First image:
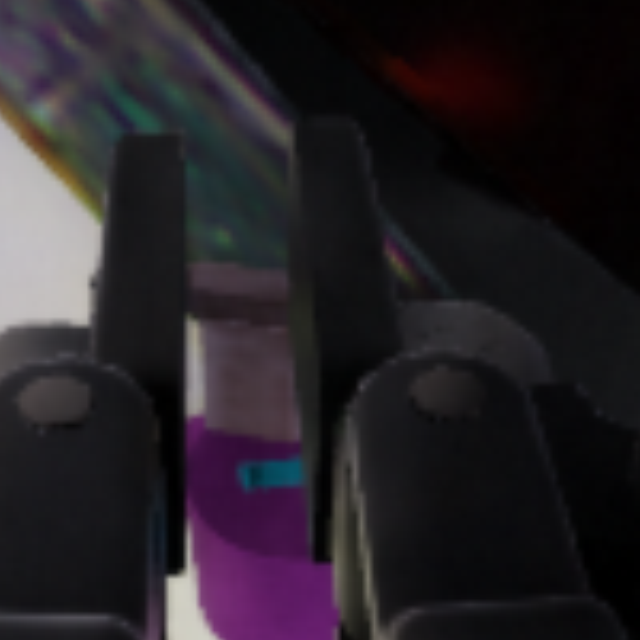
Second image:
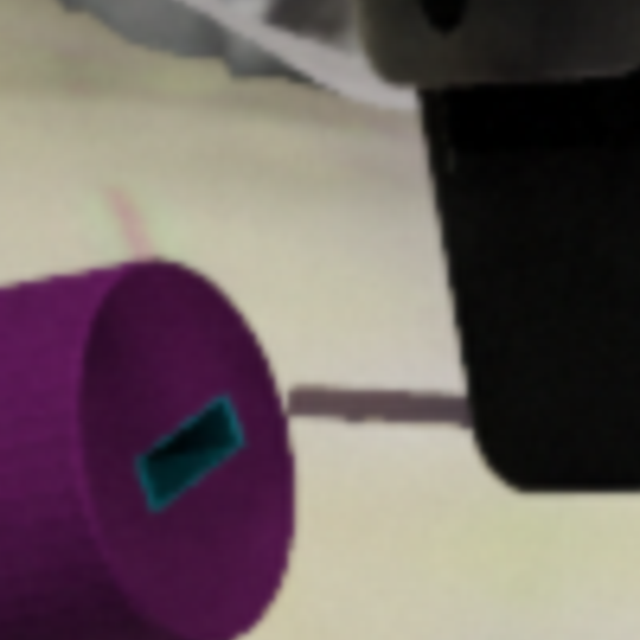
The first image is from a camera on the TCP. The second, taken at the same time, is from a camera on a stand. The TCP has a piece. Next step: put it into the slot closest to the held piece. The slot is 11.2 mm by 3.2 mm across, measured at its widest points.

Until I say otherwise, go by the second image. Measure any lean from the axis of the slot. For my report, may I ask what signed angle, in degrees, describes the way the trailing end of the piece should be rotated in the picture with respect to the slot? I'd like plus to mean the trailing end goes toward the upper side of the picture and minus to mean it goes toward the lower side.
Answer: +11°
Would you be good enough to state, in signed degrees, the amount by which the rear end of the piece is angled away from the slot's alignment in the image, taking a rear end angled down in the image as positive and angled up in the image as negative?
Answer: +11°
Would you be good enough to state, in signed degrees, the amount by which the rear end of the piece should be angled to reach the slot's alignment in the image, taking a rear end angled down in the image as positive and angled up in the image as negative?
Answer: -11°
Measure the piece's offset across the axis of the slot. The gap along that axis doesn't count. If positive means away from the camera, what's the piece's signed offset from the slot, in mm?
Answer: +4.7 mm
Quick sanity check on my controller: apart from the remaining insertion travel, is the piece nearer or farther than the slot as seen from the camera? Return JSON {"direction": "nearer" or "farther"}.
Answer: {"direction": "farther"}
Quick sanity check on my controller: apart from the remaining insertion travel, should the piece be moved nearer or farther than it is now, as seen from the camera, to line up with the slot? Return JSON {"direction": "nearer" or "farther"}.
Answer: {"direction": "nearer"}
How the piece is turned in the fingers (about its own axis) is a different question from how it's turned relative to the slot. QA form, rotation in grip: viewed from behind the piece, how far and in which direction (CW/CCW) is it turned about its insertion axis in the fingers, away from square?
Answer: 19° CW
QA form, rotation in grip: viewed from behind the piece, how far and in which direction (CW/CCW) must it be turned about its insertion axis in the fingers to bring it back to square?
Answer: 19° CCW
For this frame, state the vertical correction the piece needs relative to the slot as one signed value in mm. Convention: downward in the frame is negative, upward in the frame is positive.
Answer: -1.5 mm
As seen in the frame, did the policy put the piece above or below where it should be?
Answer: Above
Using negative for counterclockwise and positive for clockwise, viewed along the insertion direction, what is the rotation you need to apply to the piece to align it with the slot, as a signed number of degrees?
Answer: -24°
